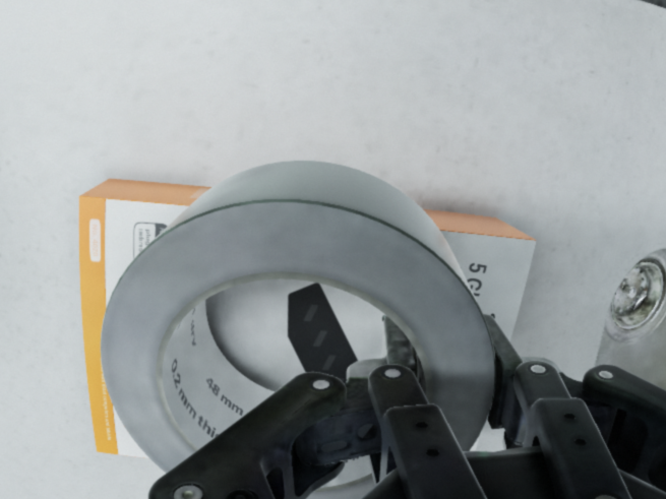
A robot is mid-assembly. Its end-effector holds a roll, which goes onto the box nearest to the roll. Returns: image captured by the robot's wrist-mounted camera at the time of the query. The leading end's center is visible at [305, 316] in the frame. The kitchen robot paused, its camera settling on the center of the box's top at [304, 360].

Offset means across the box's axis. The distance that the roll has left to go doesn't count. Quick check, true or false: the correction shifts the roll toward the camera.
False
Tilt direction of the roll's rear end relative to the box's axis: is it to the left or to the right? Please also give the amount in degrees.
left, 11°
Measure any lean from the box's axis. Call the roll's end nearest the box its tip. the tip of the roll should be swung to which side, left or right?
left
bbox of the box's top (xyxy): [78, 194, 537, 463]
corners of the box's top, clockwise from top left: [78, 194], [537, 239], [471, 463], [95, 452]
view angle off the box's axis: 31°
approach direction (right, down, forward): [-0.16, -0.28, 0.95]
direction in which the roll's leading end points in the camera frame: [0.03, -0.34, 0.94]
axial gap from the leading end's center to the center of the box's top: 18 mm
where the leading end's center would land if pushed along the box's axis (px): [301, 298]
